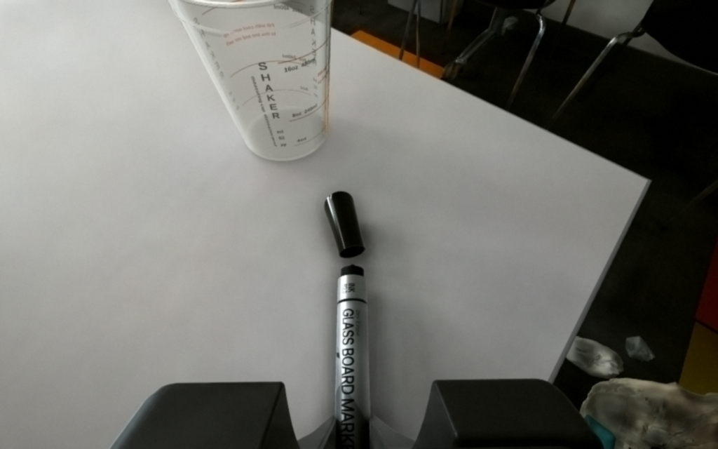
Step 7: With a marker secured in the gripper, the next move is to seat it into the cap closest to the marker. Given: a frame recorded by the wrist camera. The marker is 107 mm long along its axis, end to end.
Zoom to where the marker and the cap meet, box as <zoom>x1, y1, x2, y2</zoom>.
<zoom>290, 220, 440, 370</zoom>
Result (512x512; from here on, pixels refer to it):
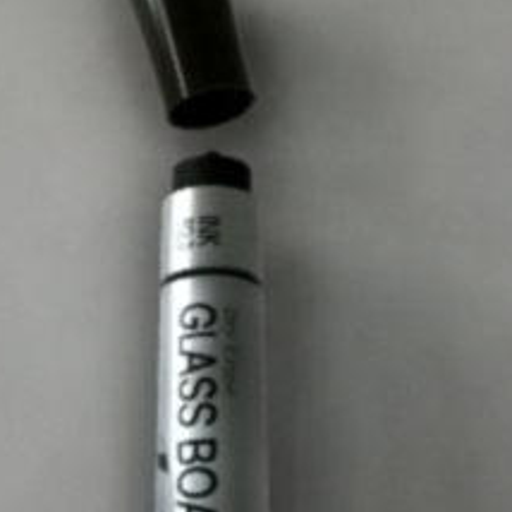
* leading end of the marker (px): [211, 151]
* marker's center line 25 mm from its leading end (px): [211, 297]
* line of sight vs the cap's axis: 65 deg
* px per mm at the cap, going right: 5.7
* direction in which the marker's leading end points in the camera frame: [-0.01, -0.84, 0.54]
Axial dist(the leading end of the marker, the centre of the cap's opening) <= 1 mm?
no
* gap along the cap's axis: 9.2 mm
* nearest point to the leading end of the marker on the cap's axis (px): [224, 154]
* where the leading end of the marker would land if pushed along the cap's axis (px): [198, 104]
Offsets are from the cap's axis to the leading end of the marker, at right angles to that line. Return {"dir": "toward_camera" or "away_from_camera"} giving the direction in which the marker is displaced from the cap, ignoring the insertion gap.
{"dir": "toward_camera"}
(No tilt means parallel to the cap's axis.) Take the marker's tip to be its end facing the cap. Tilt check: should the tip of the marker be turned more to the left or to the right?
left
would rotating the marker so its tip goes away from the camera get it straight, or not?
no
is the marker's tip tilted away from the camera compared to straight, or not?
yes
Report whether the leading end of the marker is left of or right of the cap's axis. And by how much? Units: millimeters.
left, 1.9 mm
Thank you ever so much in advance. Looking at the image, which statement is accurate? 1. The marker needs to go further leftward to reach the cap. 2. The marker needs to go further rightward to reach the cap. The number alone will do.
2
